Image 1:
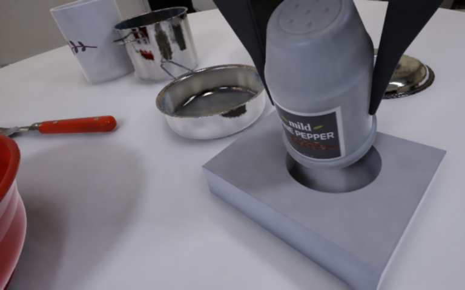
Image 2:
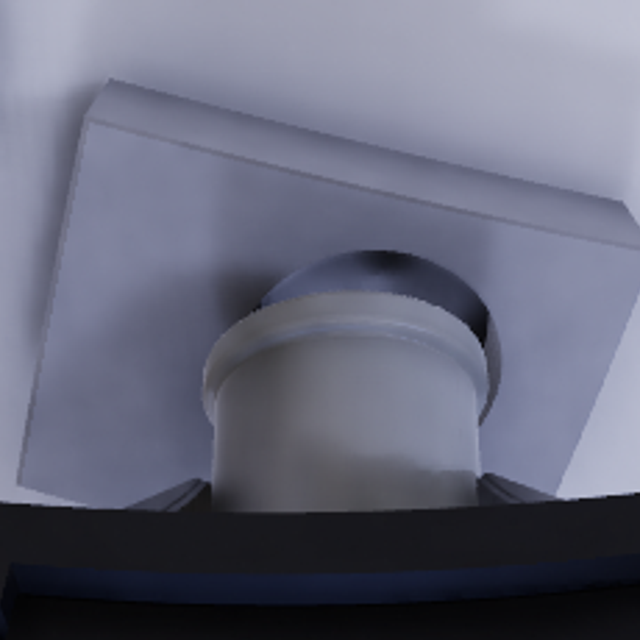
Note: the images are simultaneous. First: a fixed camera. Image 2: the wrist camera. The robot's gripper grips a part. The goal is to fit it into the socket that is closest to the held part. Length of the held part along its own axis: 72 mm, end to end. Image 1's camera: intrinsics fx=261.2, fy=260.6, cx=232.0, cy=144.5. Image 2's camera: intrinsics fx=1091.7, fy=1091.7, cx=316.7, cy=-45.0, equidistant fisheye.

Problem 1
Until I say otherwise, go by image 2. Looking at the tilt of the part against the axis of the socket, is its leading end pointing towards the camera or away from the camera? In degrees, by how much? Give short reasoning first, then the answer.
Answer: If it were straight, the part would be seen about 31° from end-on
It's seen about 57° from end-on
Its tail end leans 57 - 31 = 26° away from the camera, so its leading end points towards the camera
Final answer: 26 degrees towards
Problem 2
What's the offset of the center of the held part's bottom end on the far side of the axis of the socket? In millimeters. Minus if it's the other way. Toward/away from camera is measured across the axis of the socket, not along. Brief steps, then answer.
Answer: Image 2: leading end at x=344, y=374, socket at x=368, y=374
Image 1: leading end at x=327, y=129, socket at x=331, y=158
Let g be the gap along the axis, d the offset away from image 2's camera, and s the offset to the right in image 2
s ≈ -3.9 mm
In image 2 it looks -0.3 mm out along the axis: 0.52 g + 0.85 d + 0.02 s = -0.3
In image 1 it looks 14.7 mm out along the axis: 0.75 g - 0.66 d - 0.09 s = 14.7
Solving: g = 12.3 mm, d = -7.8 mm
Final answer: -7.8
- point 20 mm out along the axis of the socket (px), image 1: x=332, y=127
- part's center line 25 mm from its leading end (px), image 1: x=323, y=102
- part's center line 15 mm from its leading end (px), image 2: x=347, y=454
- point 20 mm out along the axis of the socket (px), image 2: x=373, y=438
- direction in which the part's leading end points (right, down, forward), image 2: [-0.01, -0.57, 0.82]
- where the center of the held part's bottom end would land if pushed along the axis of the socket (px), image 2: x=343, y=337
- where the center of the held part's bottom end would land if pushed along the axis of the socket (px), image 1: x=326, y=148
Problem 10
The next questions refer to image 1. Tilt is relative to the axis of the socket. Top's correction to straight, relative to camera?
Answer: 25° away from the camera.
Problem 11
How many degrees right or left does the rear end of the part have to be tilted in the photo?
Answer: 5° right.
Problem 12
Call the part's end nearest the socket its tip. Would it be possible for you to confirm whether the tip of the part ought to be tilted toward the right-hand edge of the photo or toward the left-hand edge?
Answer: It ought to be tilted toward the left-hand edge.
